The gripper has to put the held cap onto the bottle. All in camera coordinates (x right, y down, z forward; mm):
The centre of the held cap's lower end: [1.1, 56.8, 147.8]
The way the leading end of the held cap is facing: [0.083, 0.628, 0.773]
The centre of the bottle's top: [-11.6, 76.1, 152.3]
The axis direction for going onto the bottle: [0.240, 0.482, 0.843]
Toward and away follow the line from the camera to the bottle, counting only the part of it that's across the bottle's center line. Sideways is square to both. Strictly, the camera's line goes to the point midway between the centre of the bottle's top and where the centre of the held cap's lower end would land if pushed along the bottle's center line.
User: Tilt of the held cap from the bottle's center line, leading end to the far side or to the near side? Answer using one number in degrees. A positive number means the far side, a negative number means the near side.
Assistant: 5
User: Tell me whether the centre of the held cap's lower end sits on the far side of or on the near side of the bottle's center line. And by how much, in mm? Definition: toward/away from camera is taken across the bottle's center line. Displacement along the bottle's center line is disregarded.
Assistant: Near side, 9.3 mm
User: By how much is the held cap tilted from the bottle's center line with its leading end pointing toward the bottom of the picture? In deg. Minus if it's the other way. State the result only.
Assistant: 12
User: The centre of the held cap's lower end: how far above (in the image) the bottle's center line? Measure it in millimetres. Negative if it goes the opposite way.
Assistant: 19.1
